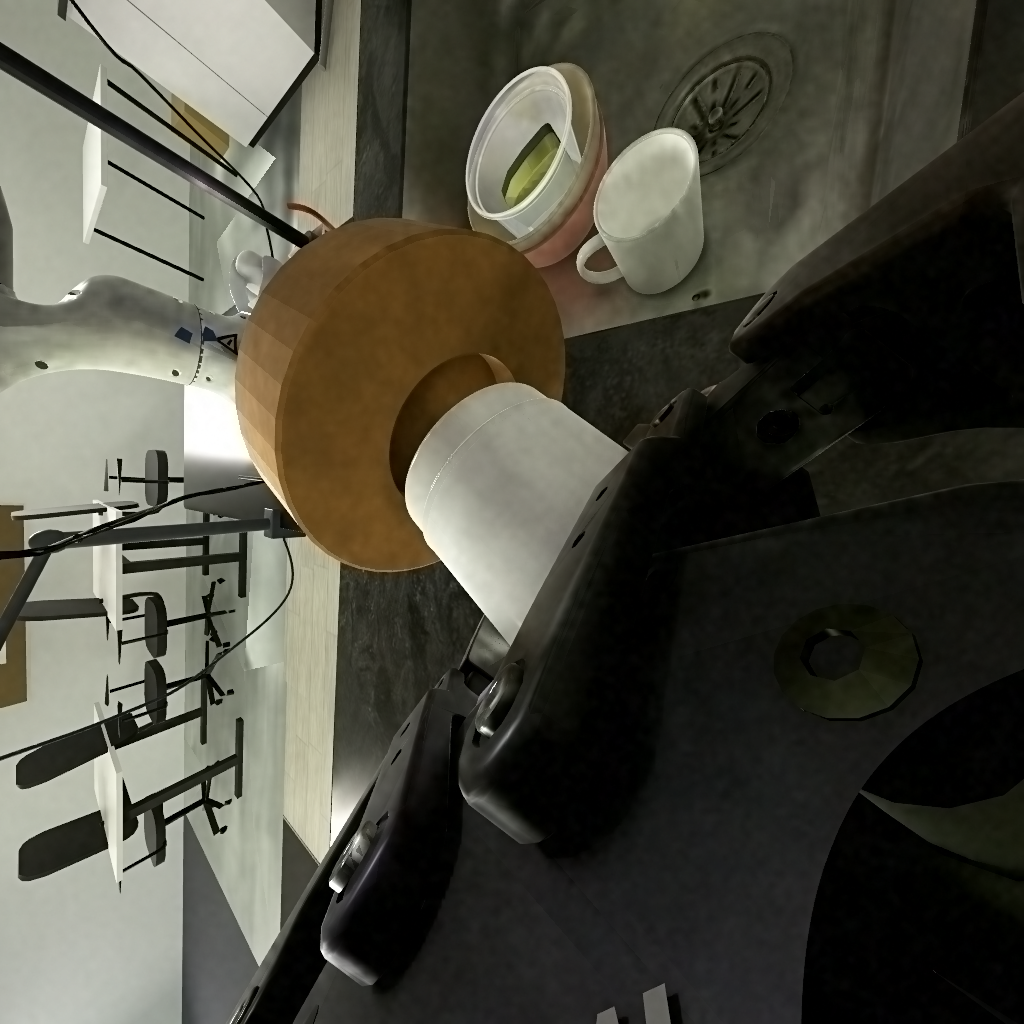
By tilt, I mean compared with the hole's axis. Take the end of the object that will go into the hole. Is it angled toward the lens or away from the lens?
Toward the lens
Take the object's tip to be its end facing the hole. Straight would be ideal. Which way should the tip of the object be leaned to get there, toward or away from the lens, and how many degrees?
Away from the lens, 3°
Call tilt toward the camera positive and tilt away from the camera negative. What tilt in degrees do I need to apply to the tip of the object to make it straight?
-3°
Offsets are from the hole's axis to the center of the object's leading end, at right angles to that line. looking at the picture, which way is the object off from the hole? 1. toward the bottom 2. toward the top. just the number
1
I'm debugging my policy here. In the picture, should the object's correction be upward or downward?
Upward
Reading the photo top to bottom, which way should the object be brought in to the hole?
Toward the top
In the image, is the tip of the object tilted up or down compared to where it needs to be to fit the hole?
up
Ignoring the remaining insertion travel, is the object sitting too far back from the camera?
No.
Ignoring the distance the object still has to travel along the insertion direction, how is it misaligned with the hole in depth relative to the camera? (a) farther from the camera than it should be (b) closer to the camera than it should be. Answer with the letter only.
b
